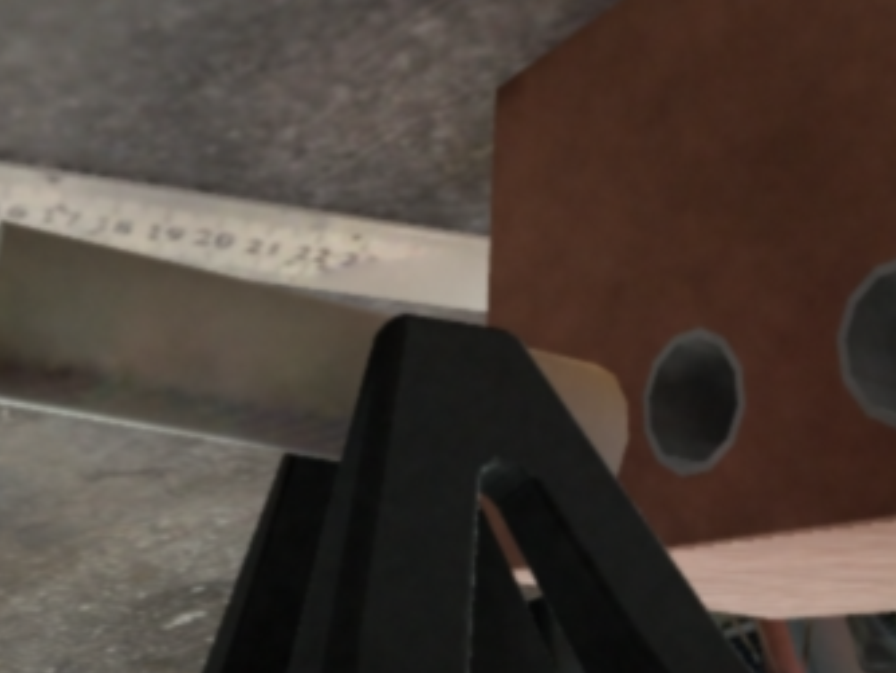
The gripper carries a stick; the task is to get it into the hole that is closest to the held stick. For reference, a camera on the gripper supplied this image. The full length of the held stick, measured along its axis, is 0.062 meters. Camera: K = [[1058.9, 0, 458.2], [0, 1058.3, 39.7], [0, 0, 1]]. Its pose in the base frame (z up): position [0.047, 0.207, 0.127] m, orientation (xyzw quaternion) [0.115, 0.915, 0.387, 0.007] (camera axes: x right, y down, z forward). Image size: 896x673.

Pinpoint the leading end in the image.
(586, 432)
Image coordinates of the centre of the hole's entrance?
(691, 400)
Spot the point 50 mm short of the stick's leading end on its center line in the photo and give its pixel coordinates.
(119, 337)
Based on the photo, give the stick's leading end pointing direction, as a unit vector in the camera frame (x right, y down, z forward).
[0.85, 0.32, 0.43]
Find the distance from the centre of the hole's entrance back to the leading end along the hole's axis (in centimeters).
1.8 cm
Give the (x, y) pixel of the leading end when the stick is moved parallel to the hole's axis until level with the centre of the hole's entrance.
(711, 460)
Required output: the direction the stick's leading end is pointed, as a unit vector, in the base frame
[-0.71, 0.70, -0.01]
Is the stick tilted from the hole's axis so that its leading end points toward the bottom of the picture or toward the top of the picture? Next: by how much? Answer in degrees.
Up, 0.9°
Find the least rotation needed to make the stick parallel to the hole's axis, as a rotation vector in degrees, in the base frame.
[0, 0, -1]
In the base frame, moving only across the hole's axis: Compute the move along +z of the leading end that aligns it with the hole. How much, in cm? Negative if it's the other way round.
-0.7
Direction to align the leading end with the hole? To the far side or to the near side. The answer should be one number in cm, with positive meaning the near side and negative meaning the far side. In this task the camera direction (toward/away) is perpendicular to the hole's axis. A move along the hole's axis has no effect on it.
-0.5
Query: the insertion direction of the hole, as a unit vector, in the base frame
[-0.70, 0.71, 0.00]
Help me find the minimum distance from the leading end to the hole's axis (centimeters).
0.7 cm
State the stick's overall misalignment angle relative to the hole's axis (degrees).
1.2°
